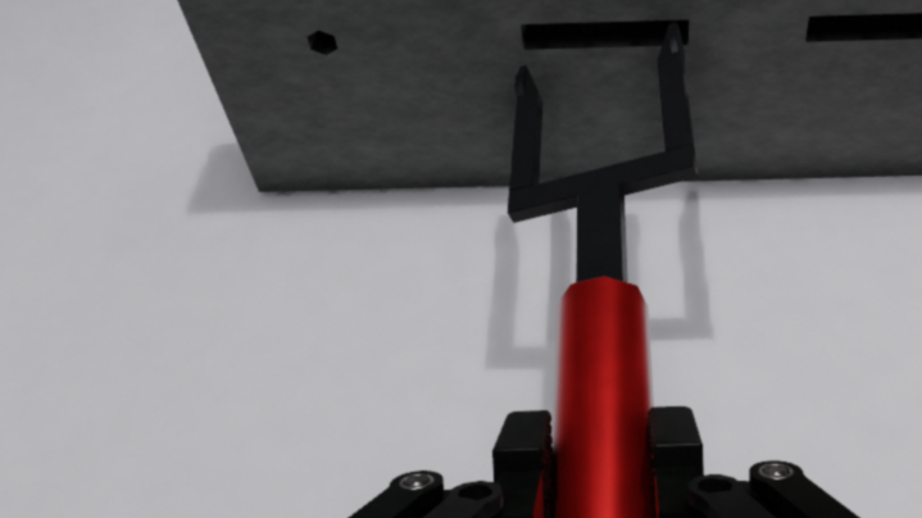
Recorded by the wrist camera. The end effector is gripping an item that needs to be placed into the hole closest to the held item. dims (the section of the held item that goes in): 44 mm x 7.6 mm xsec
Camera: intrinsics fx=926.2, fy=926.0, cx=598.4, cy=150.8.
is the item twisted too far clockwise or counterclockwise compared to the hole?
counterclockwise
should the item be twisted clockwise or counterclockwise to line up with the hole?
clockwise
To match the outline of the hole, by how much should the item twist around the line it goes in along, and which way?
Clockwise, 17.8°.
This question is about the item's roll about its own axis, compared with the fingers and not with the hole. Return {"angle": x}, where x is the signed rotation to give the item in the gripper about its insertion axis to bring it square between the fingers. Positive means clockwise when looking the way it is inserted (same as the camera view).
{"angle": 17.0}
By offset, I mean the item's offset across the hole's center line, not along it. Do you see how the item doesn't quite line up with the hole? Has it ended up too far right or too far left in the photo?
It's ended up too far left.
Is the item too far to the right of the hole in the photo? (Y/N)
N
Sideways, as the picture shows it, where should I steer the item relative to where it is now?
Further right
